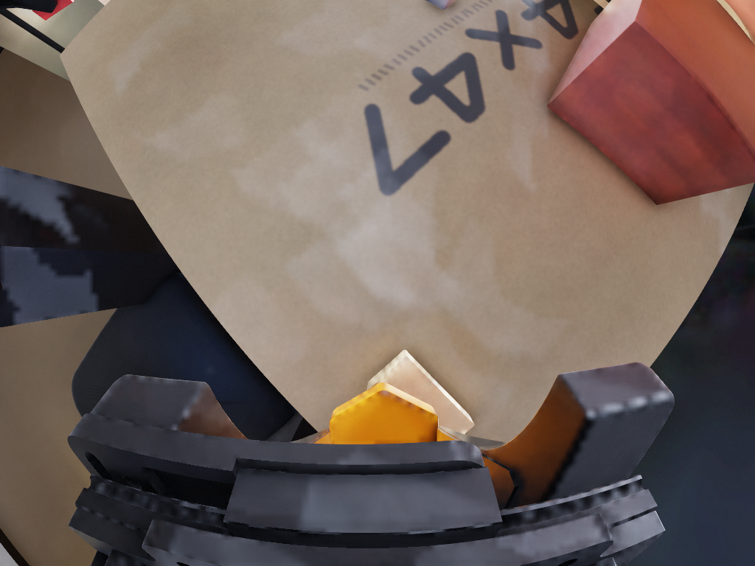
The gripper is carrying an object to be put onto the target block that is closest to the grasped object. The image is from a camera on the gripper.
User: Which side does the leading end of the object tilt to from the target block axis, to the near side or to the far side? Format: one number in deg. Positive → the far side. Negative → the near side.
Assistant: 5.4
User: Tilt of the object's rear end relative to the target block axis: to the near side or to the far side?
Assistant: near side
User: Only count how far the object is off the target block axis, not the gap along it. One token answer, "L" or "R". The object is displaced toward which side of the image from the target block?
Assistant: L
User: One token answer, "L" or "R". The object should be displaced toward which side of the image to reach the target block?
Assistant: R
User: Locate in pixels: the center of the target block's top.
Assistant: (422, 409)
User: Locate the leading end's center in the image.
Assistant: (383, 435)
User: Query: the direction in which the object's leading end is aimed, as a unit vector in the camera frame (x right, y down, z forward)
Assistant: [0.00, 0.06, 1.00]
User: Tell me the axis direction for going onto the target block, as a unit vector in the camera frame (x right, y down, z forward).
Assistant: [0.01, -0.04, 1.00]
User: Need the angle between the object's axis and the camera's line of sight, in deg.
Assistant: 21.7°
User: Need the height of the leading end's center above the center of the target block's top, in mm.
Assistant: 22.7 mm
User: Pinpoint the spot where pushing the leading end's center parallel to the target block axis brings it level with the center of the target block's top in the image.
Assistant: (383, 416)
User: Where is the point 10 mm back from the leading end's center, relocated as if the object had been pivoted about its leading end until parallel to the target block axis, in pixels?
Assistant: (384, 445)
